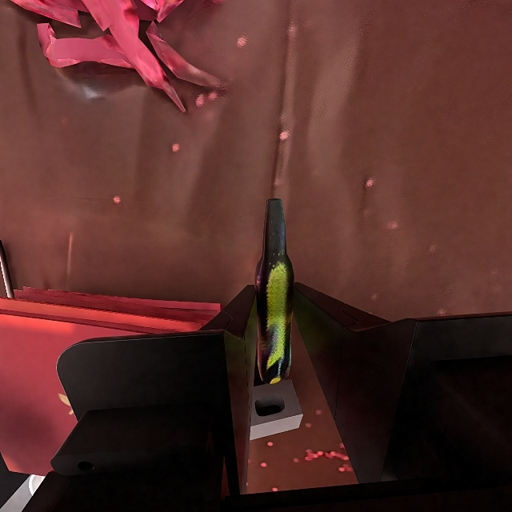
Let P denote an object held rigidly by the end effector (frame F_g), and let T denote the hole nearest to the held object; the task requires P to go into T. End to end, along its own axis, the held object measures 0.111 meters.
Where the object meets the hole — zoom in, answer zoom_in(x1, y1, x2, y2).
zoom_in(190, 300, 360, 470)
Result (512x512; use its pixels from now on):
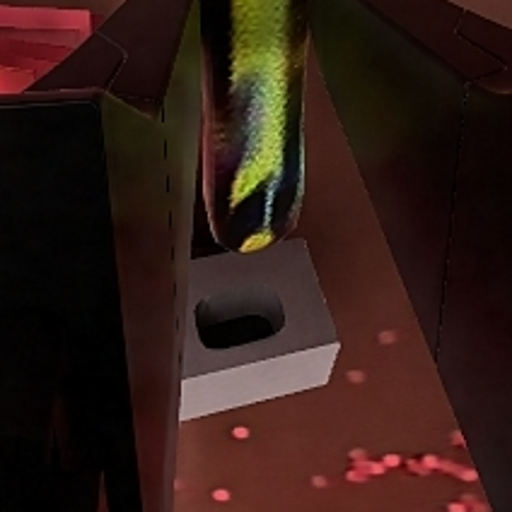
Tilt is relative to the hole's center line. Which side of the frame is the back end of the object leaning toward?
Left
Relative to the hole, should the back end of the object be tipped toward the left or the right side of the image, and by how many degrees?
Toward the right side, 5 degrees
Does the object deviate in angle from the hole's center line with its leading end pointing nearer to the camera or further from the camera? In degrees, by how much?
Nearer, 5°
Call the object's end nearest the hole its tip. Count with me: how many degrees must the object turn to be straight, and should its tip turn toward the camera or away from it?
5 degrees, away from the camera.
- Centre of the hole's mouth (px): [239, 315]
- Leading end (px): [253, 240]
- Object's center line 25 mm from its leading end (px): [253, 155]
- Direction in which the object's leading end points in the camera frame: [0.03, 0.90, 0.43]
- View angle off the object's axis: 34°
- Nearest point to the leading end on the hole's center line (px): [250, 238]
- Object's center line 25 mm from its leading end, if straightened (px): [264, 168]
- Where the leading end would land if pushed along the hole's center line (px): [241, 316]
